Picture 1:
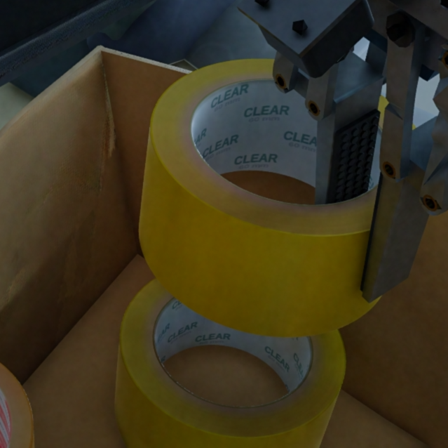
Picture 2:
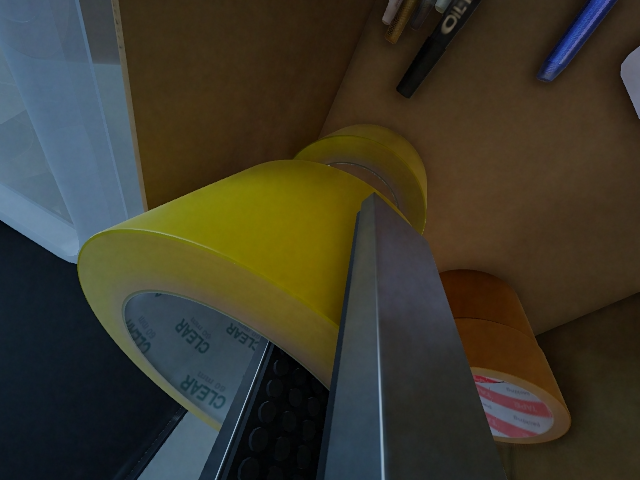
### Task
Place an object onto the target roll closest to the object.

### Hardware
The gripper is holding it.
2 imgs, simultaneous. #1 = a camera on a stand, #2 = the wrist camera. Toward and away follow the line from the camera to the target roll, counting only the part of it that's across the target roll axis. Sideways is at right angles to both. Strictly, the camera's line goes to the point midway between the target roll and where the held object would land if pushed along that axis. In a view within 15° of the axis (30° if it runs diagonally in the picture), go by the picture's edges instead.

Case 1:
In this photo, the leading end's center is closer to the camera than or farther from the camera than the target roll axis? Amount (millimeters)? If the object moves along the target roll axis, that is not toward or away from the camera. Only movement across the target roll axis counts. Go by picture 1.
3.2 mm closer

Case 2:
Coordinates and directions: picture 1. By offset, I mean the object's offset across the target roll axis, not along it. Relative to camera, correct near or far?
Far

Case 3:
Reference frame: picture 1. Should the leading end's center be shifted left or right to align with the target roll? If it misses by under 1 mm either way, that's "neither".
Left

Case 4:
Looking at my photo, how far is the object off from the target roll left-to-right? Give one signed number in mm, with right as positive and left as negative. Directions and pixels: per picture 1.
+4.4 mm

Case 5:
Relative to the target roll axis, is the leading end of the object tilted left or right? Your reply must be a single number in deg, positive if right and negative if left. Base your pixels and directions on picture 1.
-1

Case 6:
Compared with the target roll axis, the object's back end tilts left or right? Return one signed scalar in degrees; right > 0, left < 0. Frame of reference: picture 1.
1
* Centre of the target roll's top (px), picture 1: (233, 341)
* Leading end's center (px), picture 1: (264, 238)
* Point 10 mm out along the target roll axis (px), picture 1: (235, 328)
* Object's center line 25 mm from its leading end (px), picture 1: (274, 199)
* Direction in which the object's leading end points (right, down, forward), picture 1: [-0.09, 0.72, 0.69]
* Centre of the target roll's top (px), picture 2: (344, 216)
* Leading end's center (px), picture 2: (306, 275)
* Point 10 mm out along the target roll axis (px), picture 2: (340, 221)
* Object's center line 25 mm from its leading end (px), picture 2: (284, 311)
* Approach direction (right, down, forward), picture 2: [0.37, -0.51, 0.78]
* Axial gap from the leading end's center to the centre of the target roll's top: 80.5 mm
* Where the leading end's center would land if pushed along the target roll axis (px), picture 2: (348, 212)
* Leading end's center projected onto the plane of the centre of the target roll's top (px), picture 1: (240, 347)
